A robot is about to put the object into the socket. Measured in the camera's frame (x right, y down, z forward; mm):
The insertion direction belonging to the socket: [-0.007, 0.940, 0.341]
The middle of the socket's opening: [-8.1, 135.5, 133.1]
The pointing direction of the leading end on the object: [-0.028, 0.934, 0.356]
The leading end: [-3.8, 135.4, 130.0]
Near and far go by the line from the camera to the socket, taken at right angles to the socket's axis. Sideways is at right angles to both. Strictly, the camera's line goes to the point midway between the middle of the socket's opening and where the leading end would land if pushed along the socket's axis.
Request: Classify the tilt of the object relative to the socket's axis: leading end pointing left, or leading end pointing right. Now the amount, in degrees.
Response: left, 1°

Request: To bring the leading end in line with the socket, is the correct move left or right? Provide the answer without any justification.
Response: left

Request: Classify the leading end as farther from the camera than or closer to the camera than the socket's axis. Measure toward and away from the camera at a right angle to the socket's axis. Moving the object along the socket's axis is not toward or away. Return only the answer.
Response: closer

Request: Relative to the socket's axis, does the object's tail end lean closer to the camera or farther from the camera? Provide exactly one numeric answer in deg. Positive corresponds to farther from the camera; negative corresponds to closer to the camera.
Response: -1
